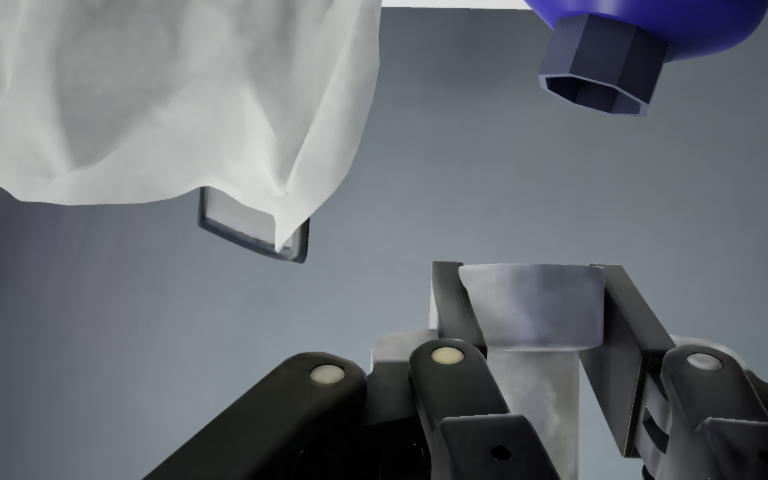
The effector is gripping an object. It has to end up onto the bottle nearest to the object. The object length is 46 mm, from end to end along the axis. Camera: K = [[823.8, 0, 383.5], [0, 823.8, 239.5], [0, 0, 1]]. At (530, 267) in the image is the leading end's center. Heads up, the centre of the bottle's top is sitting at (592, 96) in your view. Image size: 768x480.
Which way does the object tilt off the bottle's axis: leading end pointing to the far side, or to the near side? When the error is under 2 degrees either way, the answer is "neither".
neither
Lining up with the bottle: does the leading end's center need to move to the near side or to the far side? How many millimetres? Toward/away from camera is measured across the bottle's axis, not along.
near side, 3 mm
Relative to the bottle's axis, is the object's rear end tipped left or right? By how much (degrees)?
right, 19 degrees
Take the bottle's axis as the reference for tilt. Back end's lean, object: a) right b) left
a
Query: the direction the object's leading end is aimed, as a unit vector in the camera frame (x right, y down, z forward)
[0.02, -1.00, 0.08]
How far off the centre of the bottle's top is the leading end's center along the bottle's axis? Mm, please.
36 mm
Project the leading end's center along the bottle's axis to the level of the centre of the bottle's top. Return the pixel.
(589, 98)
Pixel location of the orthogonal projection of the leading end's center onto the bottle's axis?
(532, 267)
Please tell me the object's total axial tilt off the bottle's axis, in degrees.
19 degrees
